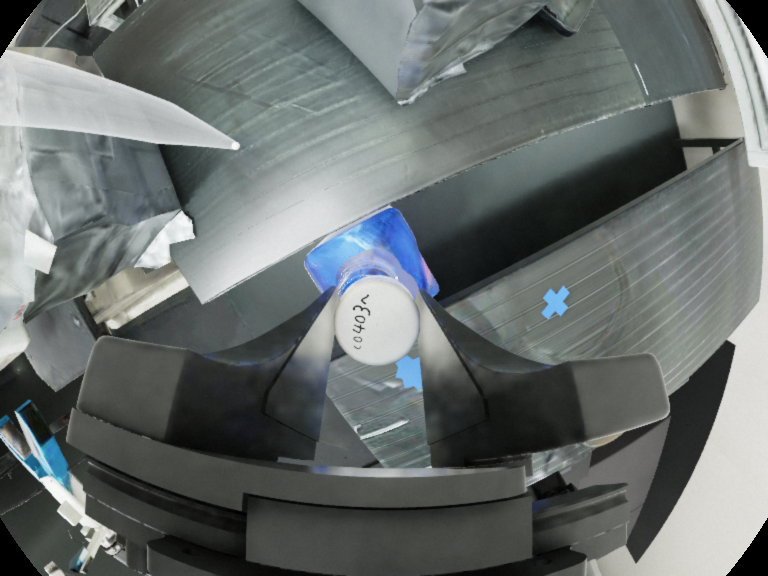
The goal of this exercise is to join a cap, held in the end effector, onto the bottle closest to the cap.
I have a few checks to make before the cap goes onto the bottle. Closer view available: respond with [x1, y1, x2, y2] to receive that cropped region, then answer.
[300, 250, 470, 420]
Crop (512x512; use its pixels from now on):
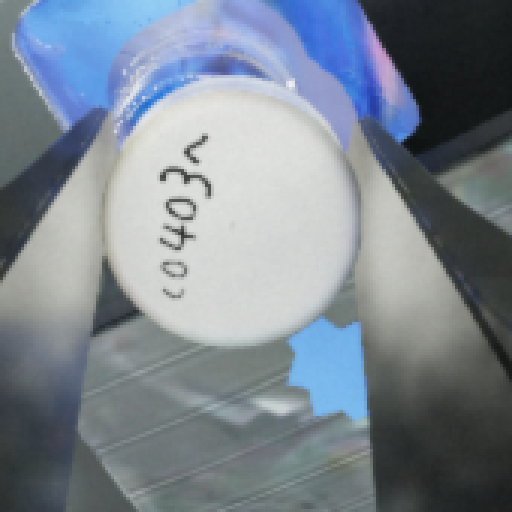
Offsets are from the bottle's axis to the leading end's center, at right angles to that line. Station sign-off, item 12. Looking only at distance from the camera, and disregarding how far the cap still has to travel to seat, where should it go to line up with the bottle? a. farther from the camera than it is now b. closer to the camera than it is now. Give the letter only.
b
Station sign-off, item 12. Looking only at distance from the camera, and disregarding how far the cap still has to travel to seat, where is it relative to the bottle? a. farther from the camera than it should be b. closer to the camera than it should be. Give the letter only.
a
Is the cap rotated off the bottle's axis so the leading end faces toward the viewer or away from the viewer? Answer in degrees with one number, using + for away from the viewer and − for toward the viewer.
13
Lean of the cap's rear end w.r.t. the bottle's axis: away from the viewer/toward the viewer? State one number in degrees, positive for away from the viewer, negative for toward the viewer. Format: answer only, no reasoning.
-13
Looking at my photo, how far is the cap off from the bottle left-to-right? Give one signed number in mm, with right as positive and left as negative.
+6.0 mm
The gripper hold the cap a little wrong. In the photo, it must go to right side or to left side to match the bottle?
Left side
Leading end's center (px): (232, 194)
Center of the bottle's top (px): (198, 163)
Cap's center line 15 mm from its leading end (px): (232, 210)
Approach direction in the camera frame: [-0.03, -0.30, 0.95]
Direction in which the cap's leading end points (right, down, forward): [-0.02, -0.09, 1.00]
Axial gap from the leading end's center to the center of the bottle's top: 5.6 mm
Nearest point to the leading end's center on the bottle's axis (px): (197, 174)
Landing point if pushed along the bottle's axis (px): (232, 182)
